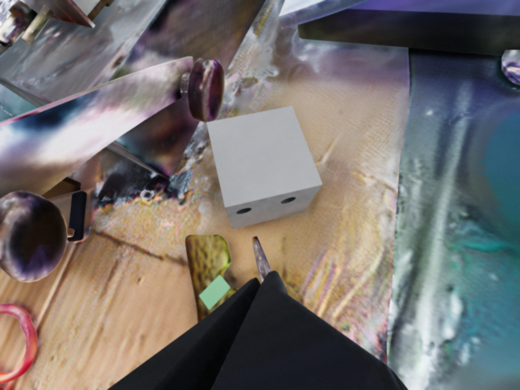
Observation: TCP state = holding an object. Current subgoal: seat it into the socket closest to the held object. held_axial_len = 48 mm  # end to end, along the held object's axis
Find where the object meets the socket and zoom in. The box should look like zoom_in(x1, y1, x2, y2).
zoom_in(180, 160, 310, 290)
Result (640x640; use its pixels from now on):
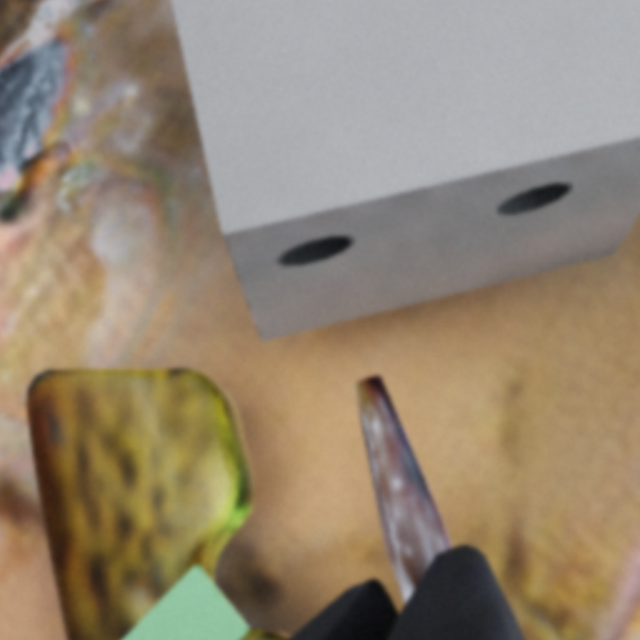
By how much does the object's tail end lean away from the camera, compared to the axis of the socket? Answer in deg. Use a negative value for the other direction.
-7
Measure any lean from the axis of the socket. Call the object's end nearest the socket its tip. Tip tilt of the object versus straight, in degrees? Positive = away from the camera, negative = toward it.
+7°
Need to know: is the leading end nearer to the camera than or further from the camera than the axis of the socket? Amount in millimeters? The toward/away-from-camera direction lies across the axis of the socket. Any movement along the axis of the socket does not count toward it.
Nearer, 2 mm
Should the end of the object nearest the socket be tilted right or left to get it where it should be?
right
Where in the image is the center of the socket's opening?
[315, 251]
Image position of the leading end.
[366, 379]
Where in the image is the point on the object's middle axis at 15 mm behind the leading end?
[415, 539]
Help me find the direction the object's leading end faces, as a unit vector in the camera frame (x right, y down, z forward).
[-0.29, -0.83, 0.47]
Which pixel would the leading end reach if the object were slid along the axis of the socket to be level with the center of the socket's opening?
[331, 240]
